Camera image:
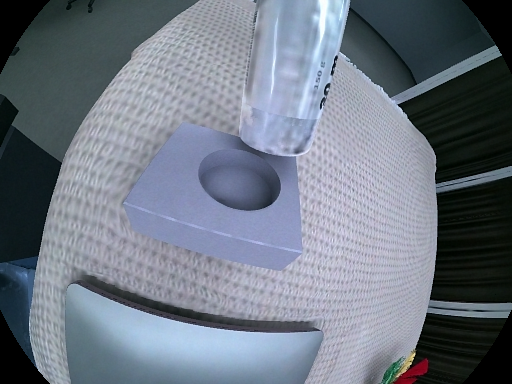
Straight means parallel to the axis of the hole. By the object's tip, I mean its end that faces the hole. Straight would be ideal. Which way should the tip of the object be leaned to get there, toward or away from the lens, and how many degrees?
Away from the lens, 6°
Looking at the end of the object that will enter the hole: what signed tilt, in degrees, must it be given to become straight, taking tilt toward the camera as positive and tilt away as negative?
-6°
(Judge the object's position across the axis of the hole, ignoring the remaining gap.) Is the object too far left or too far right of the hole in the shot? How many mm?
Right, 8.7 mm
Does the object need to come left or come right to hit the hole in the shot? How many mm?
Left, 8.7 mm
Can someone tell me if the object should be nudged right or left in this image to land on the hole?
It should be nudged left.
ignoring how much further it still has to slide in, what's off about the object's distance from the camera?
it's too far
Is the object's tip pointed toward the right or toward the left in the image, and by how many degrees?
Toward the right, 10°
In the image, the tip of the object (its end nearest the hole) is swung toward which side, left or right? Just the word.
right
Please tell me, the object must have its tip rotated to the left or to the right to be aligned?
To the left.
